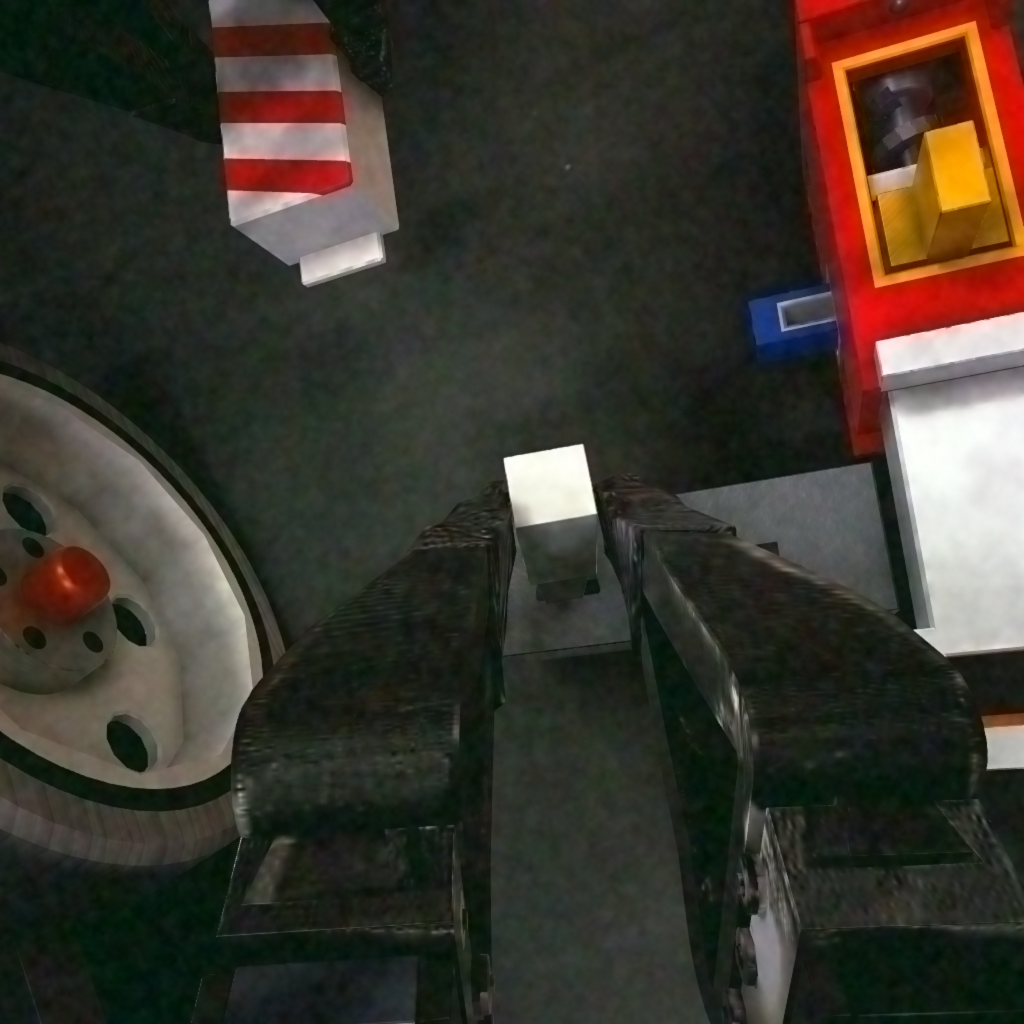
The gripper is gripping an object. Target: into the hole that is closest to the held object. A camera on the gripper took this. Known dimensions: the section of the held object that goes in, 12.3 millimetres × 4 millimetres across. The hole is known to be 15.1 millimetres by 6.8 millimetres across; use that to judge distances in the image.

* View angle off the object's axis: 15°
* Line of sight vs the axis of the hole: 16°
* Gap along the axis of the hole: 4 mm
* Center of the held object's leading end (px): (563, 592)
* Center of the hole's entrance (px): (566, 582)
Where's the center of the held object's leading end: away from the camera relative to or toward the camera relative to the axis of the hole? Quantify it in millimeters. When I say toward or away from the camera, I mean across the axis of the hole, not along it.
Toward, 1 mm
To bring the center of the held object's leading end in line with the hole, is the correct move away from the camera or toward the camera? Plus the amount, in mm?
Away, 1 mm
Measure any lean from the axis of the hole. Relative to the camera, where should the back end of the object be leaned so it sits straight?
Away from the camera
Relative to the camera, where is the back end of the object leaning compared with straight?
Toward the camera
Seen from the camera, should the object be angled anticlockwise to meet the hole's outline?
No
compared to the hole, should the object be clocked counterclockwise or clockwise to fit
clockwise
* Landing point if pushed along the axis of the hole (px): (568, 593)
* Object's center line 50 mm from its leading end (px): (553, 519)
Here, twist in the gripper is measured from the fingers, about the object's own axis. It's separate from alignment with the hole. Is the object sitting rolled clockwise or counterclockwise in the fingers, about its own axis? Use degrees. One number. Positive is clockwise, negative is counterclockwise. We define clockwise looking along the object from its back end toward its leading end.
-6
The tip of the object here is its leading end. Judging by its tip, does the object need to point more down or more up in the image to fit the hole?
up
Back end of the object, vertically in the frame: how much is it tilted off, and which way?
14°, up
